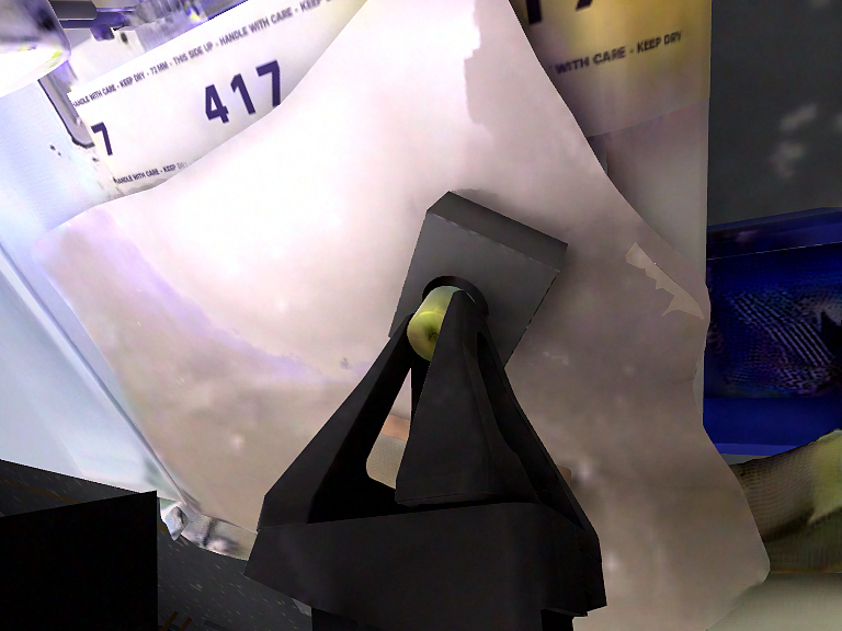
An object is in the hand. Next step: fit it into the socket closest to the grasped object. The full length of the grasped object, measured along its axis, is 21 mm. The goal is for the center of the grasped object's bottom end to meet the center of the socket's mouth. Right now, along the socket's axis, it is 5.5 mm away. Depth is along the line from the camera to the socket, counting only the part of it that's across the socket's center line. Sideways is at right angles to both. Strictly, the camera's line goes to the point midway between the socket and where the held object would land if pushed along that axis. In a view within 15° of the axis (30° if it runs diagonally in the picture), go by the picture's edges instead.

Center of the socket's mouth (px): (454, 306)
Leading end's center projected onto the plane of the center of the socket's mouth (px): (455, 303)
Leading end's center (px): (451, 310)

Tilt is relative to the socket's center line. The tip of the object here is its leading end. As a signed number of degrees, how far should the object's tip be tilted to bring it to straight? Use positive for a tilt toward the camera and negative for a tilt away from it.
+6°

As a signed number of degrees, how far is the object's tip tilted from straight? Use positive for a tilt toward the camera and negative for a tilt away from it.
-6°
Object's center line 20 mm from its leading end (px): (435, 337)
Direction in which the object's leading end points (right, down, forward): [0.31, -0.44, 0.84]
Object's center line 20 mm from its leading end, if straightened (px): (431, 341)

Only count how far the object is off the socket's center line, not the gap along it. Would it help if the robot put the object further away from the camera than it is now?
Yes

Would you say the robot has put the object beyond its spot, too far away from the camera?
No
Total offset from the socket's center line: 1.6 mm
